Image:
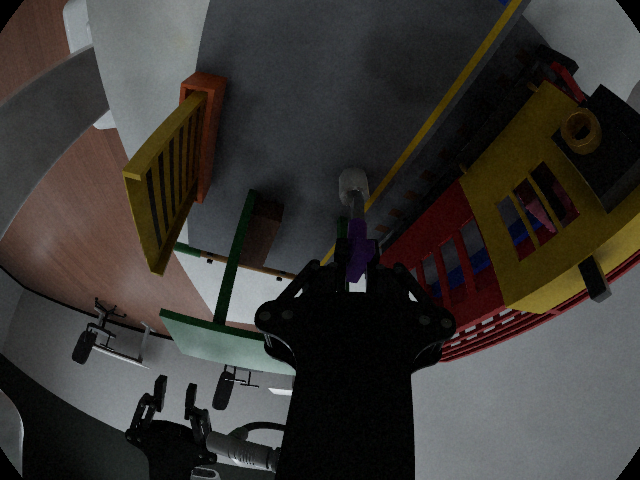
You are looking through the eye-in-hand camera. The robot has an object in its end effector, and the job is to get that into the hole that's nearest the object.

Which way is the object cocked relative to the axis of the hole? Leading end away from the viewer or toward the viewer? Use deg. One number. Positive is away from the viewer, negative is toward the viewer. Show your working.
If it were straight, the object would be seen about 44° from end-on
It's seen about 43° from end-on
Its rear end leans 44 - 43 = 1° toward the viewer, so its leading end points away from the viewer
Answer: 1
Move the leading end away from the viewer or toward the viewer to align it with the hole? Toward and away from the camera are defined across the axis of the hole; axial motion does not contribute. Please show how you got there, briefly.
Leading end at (357, 199), hole at (354, 197)
Gap along the axis ≈ 8.1 mm
Pushed straight in, it lands at (357, 192)
Its miss has a component of 4.9 px toward the viewer
Scale that way ≈ 0.95 px/mm
Offset = 4.9 / 0.95 = 5.2 mm
Answer: away
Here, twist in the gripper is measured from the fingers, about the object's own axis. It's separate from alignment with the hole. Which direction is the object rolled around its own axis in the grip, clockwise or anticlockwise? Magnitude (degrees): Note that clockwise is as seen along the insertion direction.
Can't tell exactly from this view: probably between 42° clockwise and 10° clockwise. I'd look again from closer, or from another side.
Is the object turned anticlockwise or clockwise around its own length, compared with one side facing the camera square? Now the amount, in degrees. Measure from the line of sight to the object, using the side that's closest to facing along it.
Unclear from this view: probably between 36° clockwise and 4° clockwise. A closer look or another angle would help.
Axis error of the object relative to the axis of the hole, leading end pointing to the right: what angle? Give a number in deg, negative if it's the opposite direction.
4
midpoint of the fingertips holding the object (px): (356, 250)
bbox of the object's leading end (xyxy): [352, 195, 363, 203]
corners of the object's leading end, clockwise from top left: (354, 195), (363, 197), (360, 203), (352, 201)
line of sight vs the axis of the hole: 44°
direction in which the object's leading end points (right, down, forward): [0.11, -0.79, 0.61]
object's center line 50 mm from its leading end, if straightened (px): (361, 255)
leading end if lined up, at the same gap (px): (355, 204)
